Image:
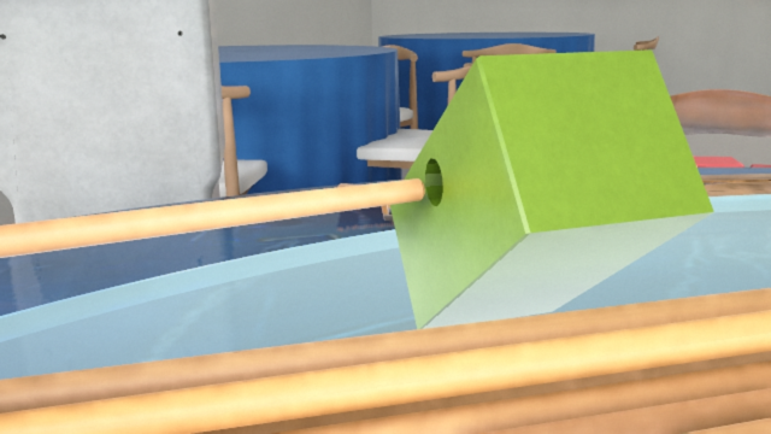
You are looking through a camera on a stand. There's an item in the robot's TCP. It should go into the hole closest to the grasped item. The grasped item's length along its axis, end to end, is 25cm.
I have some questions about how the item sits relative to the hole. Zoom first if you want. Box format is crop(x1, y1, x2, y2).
crop(290, 110, 470, 290)
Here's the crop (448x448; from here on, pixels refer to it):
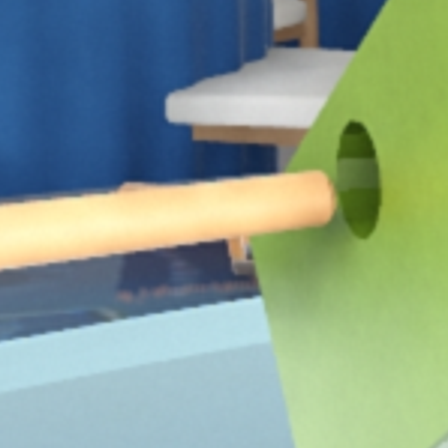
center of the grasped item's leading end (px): (329, 196)
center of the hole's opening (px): (358, 180)
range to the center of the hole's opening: 17.0 cm
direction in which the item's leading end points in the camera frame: [0.95, -0.13, 0.29]
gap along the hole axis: 2 mm
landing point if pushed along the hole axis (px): (348, 195)
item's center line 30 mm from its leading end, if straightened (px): (14, 225)

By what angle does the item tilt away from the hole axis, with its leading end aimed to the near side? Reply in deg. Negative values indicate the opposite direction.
0

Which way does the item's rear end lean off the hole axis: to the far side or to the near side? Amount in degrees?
0°

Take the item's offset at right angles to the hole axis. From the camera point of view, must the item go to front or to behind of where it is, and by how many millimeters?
To front, 3 mm

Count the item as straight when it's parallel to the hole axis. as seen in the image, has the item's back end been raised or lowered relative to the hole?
it's been lowered.

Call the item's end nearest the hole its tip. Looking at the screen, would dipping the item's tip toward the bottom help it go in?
Yes
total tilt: 2°
